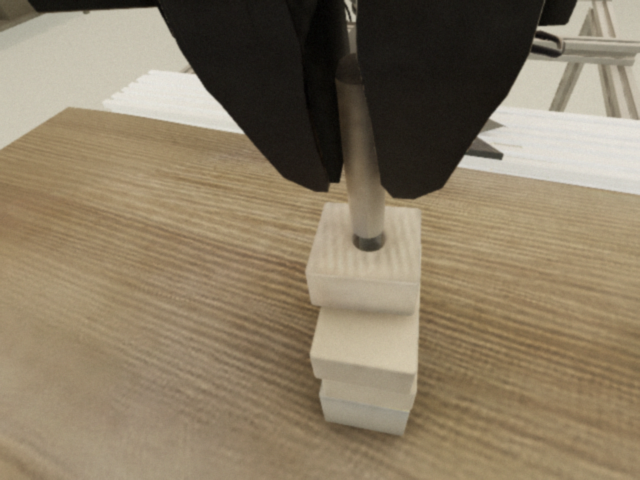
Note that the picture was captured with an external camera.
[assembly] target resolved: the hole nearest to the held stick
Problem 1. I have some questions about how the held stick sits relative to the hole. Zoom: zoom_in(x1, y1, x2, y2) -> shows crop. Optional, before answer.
zoom_in(290, 90, 490, 290)
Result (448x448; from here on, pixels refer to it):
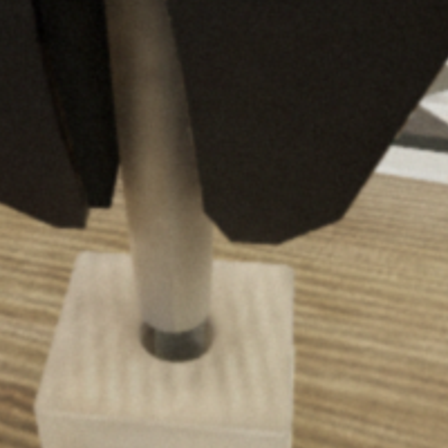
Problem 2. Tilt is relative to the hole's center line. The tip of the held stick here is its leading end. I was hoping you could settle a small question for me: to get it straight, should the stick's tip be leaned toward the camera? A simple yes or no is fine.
Yes
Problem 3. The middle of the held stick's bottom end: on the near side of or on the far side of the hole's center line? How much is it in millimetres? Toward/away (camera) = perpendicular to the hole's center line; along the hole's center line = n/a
0.2 mm to the near side
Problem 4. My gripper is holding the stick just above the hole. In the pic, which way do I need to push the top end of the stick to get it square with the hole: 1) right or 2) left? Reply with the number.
1
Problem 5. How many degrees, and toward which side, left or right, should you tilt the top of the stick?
2.2 degrees, right
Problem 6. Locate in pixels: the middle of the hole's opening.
(176, 331)
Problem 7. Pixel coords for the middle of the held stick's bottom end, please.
(174, 302)
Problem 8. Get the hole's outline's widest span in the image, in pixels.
75
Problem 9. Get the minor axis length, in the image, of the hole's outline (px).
55
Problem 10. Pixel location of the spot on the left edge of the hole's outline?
(139, 330)
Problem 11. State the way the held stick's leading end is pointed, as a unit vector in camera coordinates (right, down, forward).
[0.14, 0.53, 0.84]
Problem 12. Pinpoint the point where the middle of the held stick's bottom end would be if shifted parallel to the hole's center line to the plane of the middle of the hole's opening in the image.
(174, 332)
